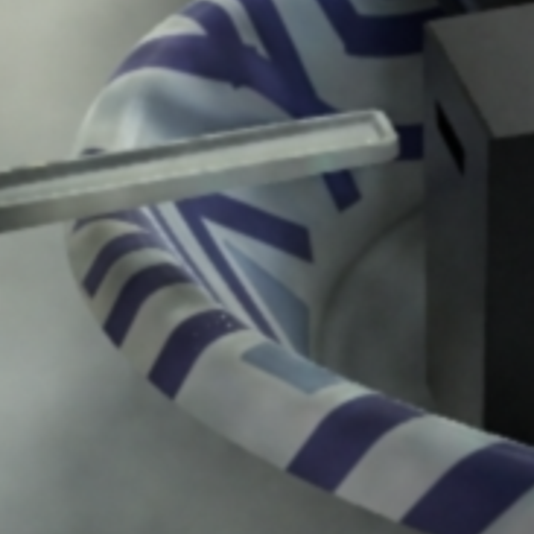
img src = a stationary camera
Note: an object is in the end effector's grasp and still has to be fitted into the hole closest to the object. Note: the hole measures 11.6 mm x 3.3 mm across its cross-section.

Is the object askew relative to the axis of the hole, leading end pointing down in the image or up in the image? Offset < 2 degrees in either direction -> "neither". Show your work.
Leading end at [391, 133]
30 mm back along its center line: [102, 187]
If it were straight, that would be at [101, 180]
The difference has a component of 7.1 px down in the image
At about 9.52 px/mm, that's 7.1 / 9.52 = 0.7 mm
Its tail end leans asin(0.7 / 30) = 1° that way, so its leading end points up in the image
Answer: neither
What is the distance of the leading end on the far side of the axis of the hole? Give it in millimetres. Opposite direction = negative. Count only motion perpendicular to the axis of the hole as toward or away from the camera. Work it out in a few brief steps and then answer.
Leading end at [391, 133], hole at [450, 137]
Gap along the axis ≈ 5.9 mm
Pushed straight in, it lands at [449, 123]
Its miss has a component of 1.4 px closer to the camera
Scale that way ≈ 2.2 px/mm
Offset = 1.4 / 2.2 = 0.6 mm
Answer: -0.6
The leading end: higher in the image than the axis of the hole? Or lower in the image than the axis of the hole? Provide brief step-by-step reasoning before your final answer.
Leading end at [391, 133], hole at [450, 137]
Gap along the axis ≈ 5.9 mm
Pushed straight in, it lands at [449, 123]
Its miss has a component of 13.9 px up in the image
Scale that way ≈ 9.78 px/mm
Offset = 13.9 / 9.78 = 1.4 mm
Answer: Higher
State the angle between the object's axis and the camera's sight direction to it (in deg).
81 degrees
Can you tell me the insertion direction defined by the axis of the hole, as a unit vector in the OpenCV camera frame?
[0.98, -0.15, -0.12]
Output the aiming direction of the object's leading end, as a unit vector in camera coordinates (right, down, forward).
[0.97, -0.17, -0.15]
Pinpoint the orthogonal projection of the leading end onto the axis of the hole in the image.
[392, 147]
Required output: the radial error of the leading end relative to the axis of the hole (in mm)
1.6 mm
